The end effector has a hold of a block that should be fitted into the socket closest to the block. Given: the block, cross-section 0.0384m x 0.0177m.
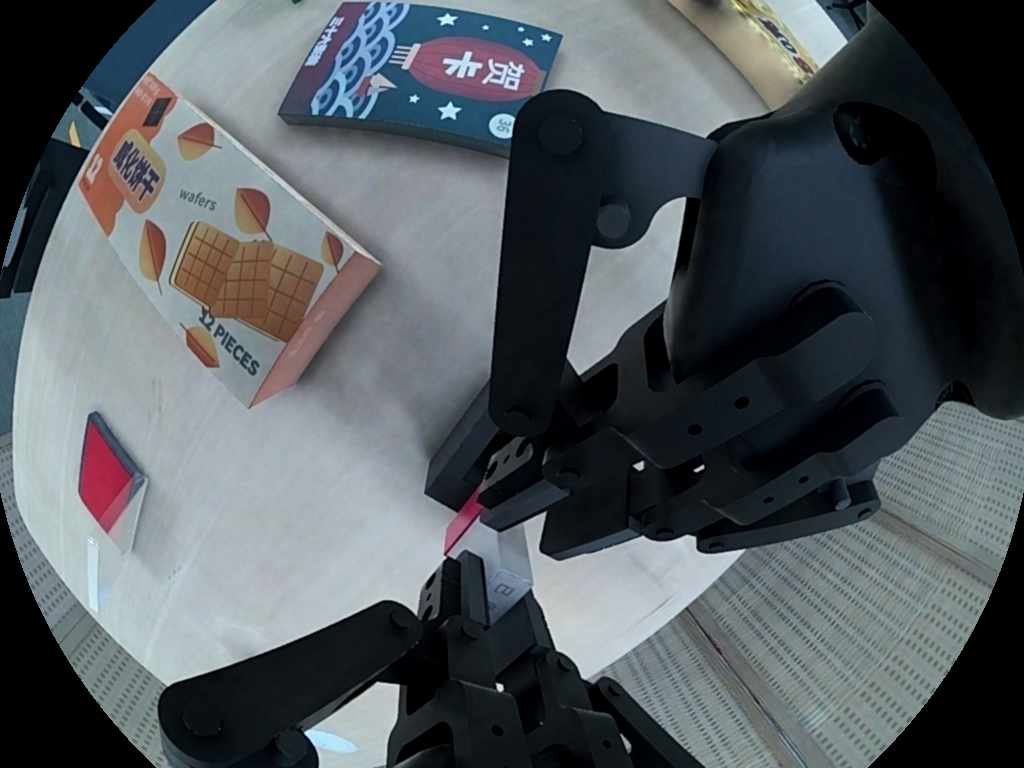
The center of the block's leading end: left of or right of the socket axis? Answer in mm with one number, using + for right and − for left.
-15.5
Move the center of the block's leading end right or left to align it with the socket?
right
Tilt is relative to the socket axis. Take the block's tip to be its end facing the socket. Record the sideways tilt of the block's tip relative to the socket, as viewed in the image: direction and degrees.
Right, 2°
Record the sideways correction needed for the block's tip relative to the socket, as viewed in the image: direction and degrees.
Left, 2°
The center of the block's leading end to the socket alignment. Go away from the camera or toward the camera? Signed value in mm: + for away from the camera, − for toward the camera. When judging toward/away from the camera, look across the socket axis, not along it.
-23.2
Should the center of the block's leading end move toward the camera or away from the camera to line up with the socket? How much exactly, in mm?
toward, 23.2 mm
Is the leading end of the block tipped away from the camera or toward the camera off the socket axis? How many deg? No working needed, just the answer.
away, 1°
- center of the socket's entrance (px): (504, 457)
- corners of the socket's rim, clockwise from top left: (513, 410), (549, 434), (497, 500), (461, 479)
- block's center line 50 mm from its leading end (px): (486, 578)
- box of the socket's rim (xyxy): [461, 410, 549, 500]
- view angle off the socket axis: 24°
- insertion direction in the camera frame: [-0.14, -0.20, 0.97]
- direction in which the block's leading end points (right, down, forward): [-0.10, -0.18, 0.98]
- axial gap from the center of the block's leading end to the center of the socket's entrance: 5.1 mm
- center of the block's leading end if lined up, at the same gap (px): (506, 461)
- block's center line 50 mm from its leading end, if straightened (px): (492, 579)
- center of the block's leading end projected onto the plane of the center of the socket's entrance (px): (481, 505)
